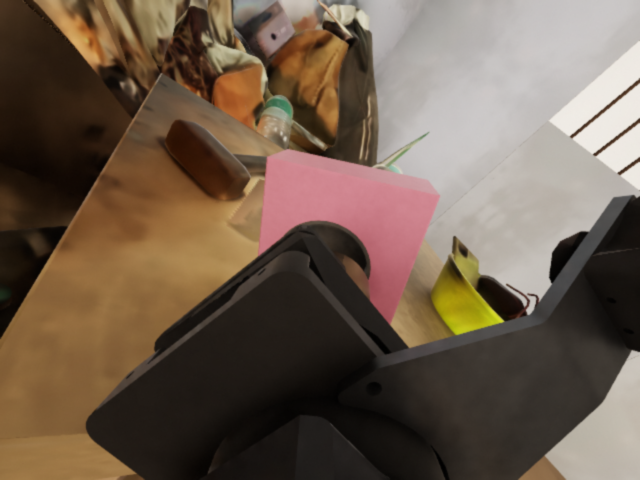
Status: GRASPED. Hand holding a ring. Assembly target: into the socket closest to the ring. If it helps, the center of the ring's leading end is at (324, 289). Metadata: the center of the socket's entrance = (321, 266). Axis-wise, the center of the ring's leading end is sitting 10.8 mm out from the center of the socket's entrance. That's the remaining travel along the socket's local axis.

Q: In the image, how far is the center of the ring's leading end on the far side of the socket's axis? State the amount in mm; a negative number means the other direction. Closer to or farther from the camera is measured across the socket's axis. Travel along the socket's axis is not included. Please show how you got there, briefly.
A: Leading end at (324, 289), socket at (321, 266)
Gap along the axis ≈ 10.8 mm
Pushed straight in, it lands at (327, 280)
Its miss has a component of 11.4 px away from the camera
Scale that way ≈ 1.29 px/mm
Offset = 11.4 / 1.29 = 8.8 mm
=> 8.8

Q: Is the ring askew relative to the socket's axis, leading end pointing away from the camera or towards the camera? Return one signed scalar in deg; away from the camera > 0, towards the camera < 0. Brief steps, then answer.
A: Leading end at (324, 289)
10 mm back along its center line: (322, 298)
If it were straight, that would be at (321, 298)
The difference has a component of 0.2 px towards the camera
At about 1.36 px/mm, that's 0.2 / 1.36 = 0.1 mm
Its back end leans asin(0.1 / 10) = 1° that way, so its leading end points away from the camera
=> 1

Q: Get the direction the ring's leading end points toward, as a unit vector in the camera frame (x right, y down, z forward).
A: [0.17, -0.40, 0.90]

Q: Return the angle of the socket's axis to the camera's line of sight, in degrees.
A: 31

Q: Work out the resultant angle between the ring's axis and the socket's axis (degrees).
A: 1
